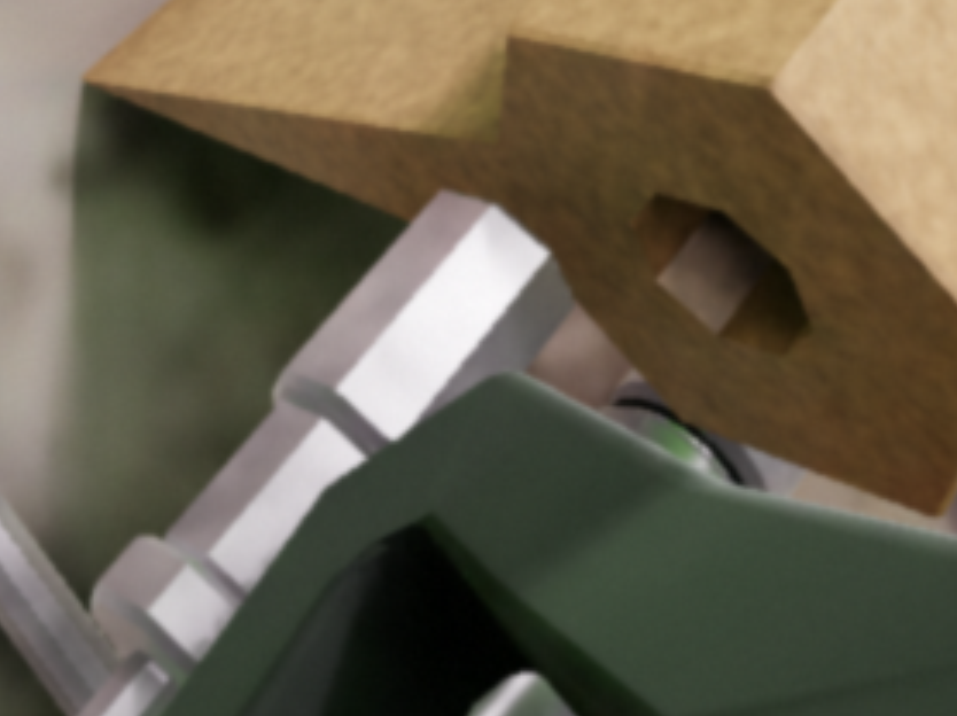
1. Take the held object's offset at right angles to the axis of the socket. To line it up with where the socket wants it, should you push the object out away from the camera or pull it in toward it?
Pull in
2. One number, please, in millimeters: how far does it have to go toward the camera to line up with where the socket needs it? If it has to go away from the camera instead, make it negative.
+7.3 mm
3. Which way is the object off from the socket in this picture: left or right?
left
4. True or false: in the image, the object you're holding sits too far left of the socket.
True
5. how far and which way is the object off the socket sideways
11.5 mm left
